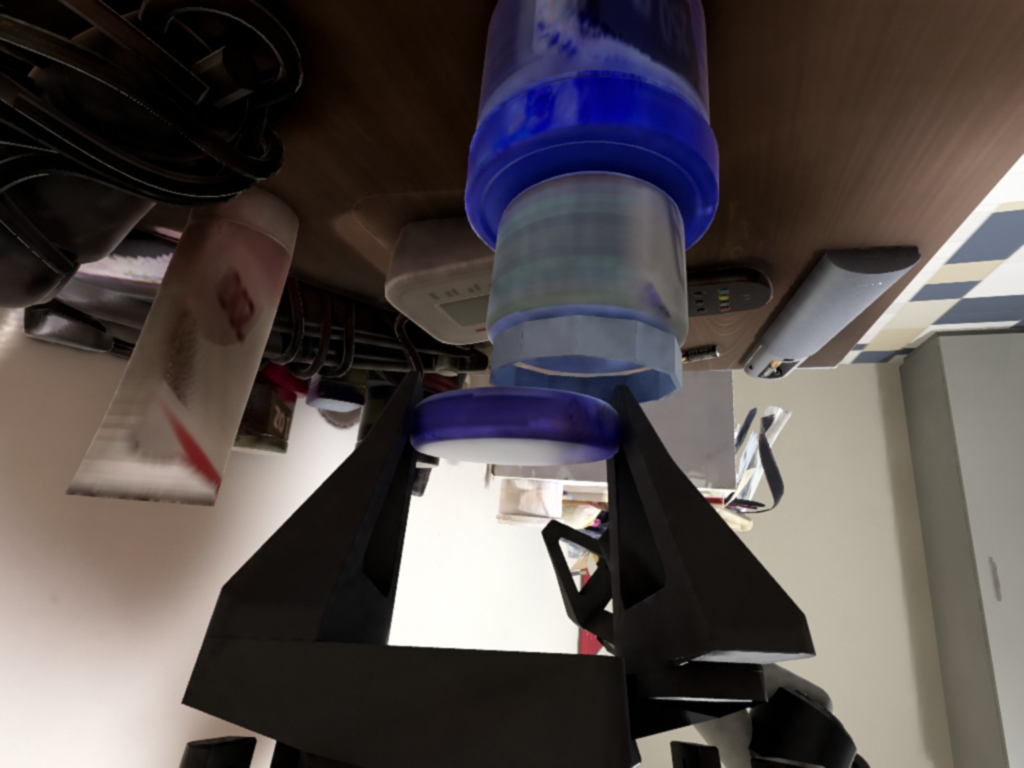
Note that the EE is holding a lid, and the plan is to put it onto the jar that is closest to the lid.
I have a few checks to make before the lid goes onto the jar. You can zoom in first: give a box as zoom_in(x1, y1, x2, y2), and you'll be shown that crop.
zoom_in(210, 50, 780, 620)
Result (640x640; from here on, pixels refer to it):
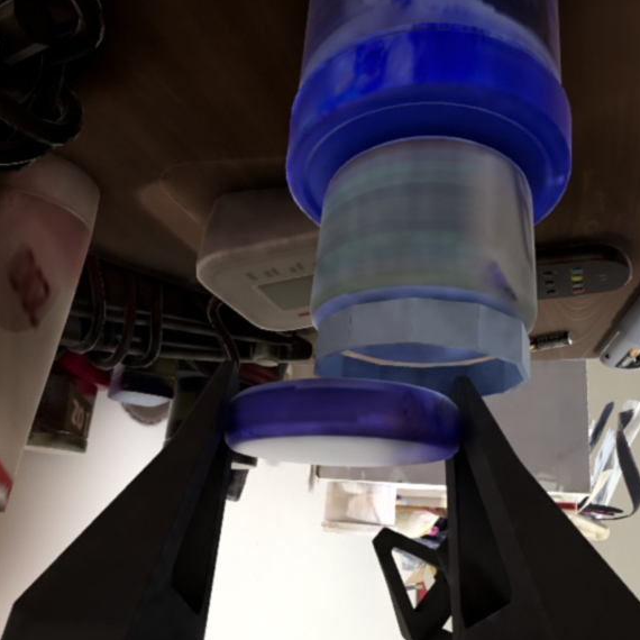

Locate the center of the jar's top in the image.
[417, 377]

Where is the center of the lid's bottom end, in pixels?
[345, 404]

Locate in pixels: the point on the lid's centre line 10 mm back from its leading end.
[343, 442]

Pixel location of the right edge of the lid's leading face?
[456, 408]

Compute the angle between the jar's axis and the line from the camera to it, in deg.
75

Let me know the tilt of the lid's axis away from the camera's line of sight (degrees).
77

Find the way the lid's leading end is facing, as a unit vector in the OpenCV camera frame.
[0.05, -0.96, 0.28]

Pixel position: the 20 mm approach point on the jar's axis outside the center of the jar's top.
[413, 456]

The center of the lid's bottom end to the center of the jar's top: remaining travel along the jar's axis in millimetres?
6.6 mm

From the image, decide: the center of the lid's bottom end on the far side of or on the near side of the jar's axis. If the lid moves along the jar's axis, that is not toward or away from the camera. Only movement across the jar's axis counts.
Far side

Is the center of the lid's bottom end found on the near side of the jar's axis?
No

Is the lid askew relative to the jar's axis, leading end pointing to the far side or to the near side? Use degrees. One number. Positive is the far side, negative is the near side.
+1

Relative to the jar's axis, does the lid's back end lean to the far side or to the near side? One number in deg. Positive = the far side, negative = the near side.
-1

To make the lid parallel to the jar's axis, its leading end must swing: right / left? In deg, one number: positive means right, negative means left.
+2

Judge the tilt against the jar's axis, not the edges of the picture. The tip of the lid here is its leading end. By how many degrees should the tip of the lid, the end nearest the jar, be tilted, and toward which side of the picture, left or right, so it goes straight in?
2° to the right

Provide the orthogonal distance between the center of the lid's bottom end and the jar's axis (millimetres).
19.5
